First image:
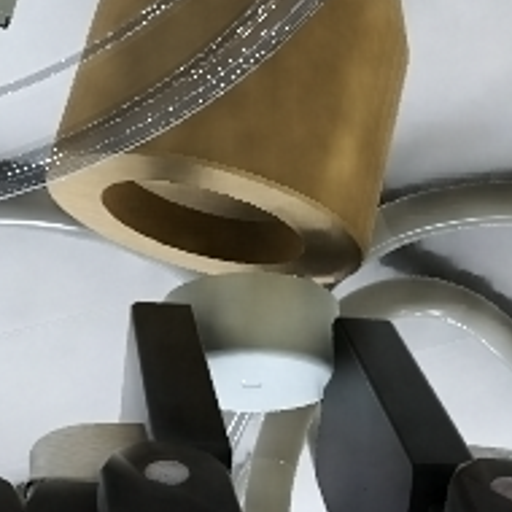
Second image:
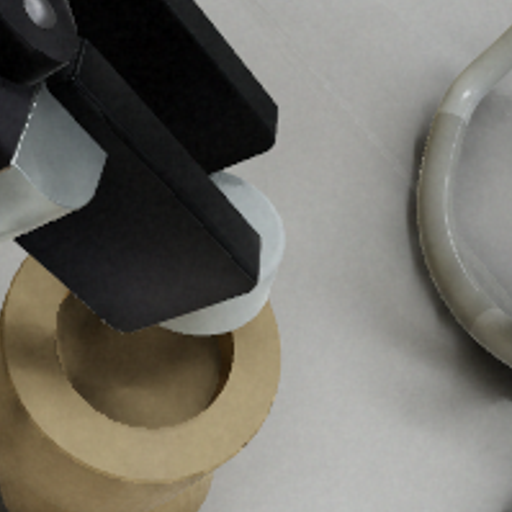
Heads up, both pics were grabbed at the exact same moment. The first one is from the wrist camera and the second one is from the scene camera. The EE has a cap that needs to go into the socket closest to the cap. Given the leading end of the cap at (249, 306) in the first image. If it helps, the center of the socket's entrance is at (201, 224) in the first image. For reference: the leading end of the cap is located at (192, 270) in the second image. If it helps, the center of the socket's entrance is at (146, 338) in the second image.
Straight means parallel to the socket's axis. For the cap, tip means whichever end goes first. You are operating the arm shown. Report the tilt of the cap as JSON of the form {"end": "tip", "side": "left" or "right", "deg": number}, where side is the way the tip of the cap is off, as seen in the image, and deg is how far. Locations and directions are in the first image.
{"end": "tip", "side": "left", "deg": 14}
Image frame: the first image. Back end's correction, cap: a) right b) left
b
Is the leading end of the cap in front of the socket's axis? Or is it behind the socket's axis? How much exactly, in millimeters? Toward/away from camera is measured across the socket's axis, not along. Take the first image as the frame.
Behind, 3.8 mm
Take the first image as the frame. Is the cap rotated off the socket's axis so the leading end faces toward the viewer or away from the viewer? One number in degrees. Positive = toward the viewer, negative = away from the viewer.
-8
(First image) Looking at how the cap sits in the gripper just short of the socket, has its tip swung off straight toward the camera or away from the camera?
Its tip has swung 8° away from the camera.
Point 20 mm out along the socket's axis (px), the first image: (160, 378)
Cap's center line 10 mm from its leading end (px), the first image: (251, 384)
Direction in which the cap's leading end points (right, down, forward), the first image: [0.03, -0.85, 0.52]
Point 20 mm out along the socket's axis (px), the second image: (187, 286)
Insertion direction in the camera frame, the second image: [-0.35, 0.29, 0.89]
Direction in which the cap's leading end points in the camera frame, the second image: [-0.23, 0.53, 0.82]
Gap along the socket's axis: 7.5 mm
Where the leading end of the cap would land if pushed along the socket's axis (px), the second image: (177, 290)
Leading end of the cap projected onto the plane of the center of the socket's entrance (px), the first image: (263, 250)
